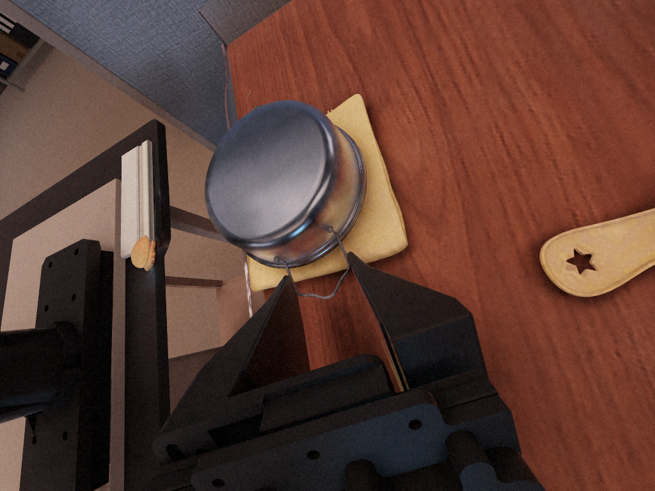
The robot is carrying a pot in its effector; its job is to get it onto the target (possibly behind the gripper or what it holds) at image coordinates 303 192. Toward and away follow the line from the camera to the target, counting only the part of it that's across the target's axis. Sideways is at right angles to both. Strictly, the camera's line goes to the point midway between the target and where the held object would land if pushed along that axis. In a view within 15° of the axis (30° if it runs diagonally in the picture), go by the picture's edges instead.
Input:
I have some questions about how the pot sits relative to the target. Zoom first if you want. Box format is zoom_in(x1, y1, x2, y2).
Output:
zoom_in(130, 0, 450, 320)
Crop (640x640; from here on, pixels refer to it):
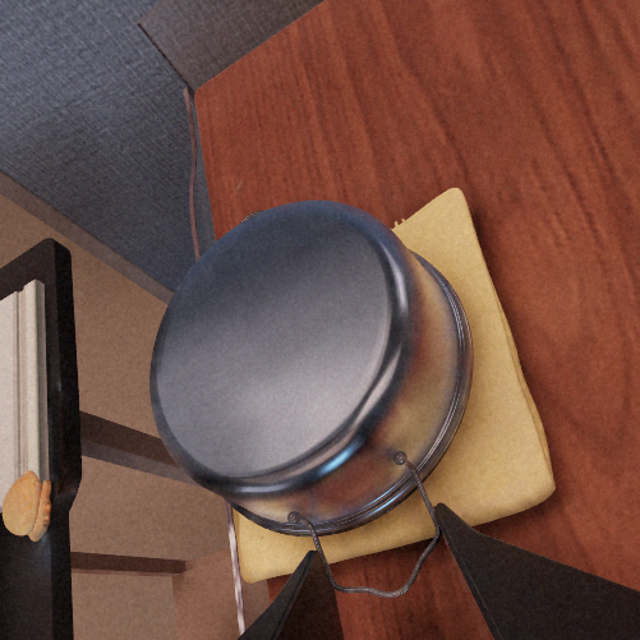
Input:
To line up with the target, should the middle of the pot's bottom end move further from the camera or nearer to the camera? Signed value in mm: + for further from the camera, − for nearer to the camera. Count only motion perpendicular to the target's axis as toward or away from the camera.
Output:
-6.1
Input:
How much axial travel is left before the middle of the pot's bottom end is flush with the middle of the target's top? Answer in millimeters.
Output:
2.3 mm
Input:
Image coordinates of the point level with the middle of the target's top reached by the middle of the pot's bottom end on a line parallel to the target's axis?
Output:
(325, 385)
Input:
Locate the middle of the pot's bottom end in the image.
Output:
(322, 383)
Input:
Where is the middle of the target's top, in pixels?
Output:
(346, 384)
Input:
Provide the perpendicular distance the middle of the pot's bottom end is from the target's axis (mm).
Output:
7.7
